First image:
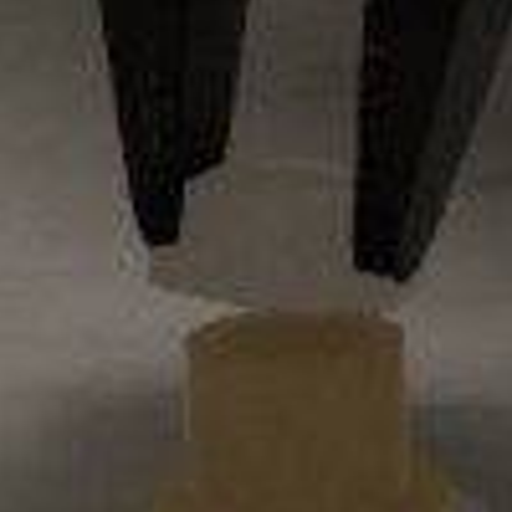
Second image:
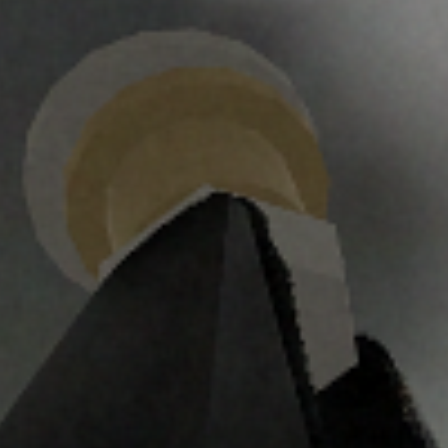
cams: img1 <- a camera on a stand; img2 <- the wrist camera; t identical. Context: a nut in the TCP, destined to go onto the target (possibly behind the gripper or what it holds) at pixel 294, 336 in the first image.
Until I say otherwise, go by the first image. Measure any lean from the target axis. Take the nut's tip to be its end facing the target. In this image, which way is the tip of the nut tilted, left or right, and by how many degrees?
Left, 6 degrees
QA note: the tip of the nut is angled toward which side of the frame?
Left
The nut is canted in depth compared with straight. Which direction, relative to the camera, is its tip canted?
Toward the camera
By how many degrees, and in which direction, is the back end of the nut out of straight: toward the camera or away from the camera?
6°, away from the camera
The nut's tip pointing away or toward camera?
toward
